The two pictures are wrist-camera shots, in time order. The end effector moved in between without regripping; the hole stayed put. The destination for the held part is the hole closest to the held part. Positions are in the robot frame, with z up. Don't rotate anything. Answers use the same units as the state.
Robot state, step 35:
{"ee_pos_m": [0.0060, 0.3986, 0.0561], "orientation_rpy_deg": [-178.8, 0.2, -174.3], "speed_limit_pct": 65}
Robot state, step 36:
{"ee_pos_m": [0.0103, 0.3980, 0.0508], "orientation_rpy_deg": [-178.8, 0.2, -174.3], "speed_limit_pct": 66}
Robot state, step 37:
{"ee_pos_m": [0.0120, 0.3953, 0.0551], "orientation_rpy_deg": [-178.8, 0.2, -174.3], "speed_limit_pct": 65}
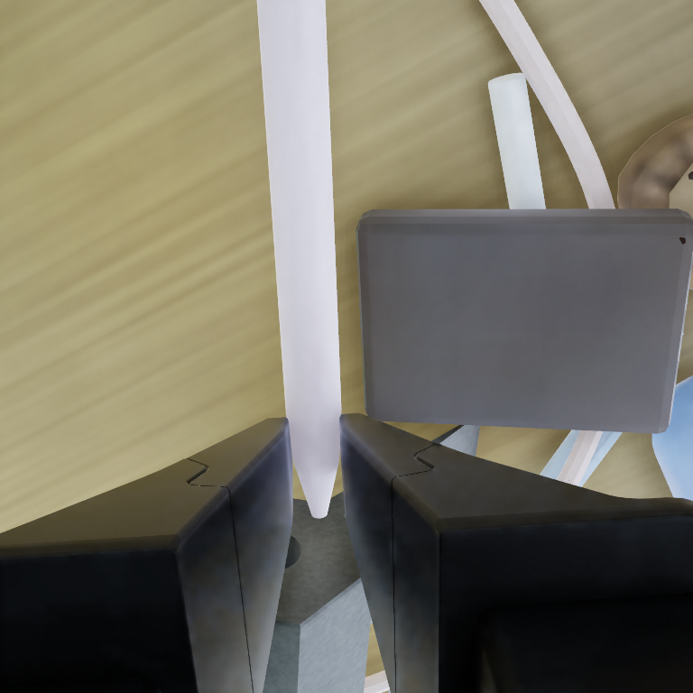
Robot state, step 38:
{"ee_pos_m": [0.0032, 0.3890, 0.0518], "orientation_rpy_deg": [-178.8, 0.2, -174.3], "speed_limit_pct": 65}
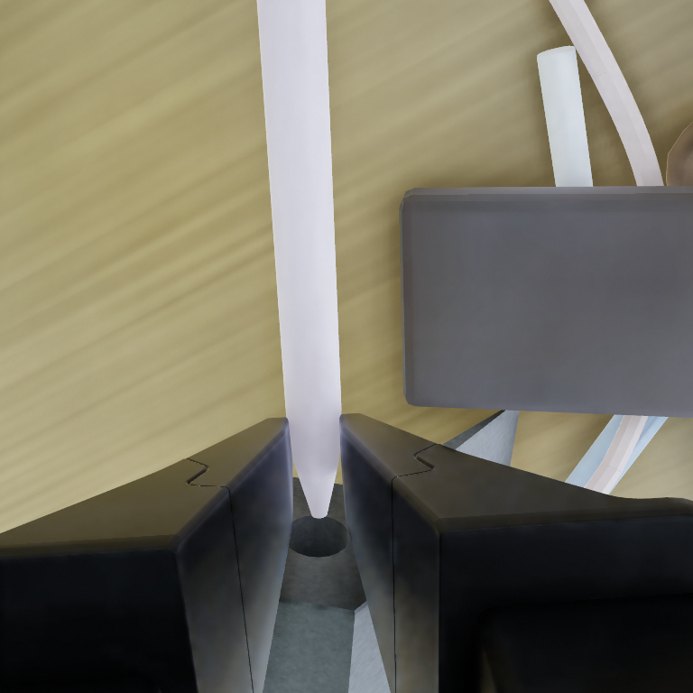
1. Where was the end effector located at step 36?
[0.0103, 0.3980, 0.0508]

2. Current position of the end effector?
[0.0032, 0.3890, 0.0518]
